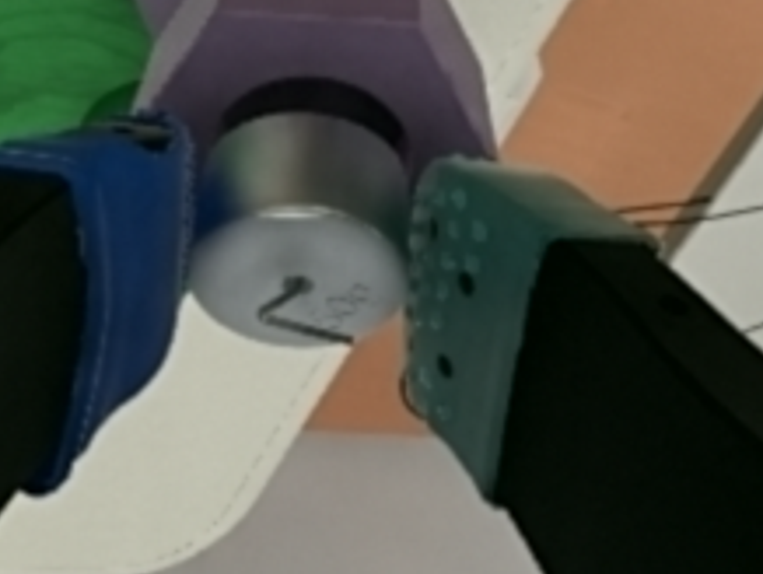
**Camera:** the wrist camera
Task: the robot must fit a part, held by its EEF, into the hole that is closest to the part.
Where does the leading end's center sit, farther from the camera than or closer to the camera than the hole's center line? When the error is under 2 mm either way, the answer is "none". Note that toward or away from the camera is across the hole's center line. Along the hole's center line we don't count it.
none
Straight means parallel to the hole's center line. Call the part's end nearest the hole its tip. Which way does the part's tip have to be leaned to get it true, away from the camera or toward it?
Away
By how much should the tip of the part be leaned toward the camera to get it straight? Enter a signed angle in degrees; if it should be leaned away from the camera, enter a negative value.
-10°
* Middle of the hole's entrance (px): [310, 162]
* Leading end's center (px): [304, 183]
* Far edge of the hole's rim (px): [303, 241]
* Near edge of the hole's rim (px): [317, 76]
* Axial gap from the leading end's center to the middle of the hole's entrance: 0.005 m
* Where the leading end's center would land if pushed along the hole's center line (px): [306, 160]
